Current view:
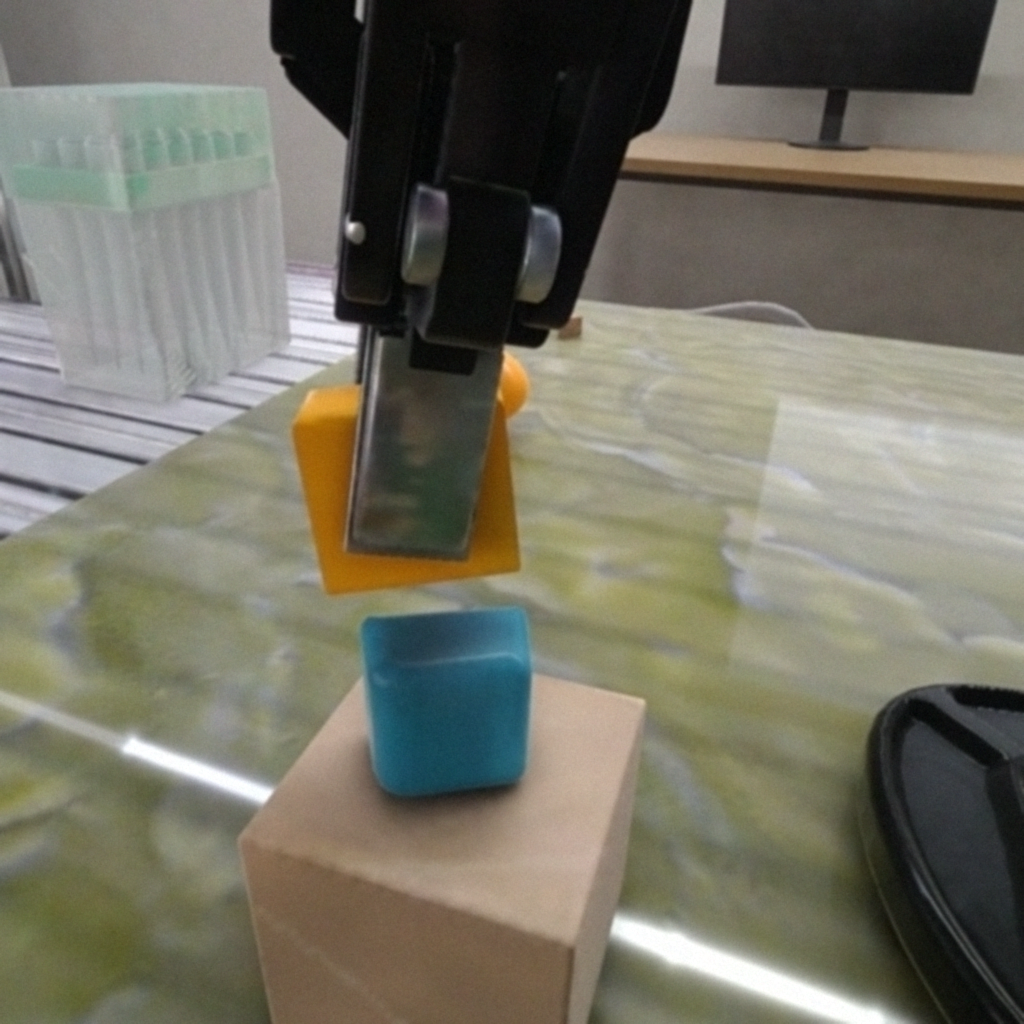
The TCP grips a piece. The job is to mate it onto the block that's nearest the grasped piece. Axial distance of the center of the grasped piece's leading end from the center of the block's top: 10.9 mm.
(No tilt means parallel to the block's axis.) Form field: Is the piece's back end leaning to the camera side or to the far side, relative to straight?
The back end leans 6° to the far side.
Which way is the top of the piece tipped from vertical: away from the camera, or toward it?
away
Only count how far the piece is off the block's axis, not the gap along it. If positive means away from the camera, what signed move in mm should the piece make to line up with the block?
-8 mm
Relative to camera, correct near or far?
Near
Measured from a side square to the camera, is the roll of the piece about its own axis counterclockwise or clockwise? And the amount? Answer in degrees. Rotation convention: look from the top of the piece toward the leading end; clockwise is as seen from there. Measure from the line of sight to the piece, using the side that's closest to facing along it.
clockwise, 4 deg
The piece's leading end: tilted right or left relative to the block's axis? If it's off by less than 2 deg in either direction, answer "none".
right
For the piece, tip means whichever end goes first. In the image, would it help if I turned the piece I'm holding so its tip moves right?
No
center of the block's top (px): [448, 637]
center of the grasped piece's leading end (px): [425, 562]
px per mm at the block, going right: 5.7
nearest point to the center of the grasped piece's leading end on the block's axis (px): [447, 585]
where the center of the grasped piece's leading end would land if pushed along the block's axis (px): [427, 612]
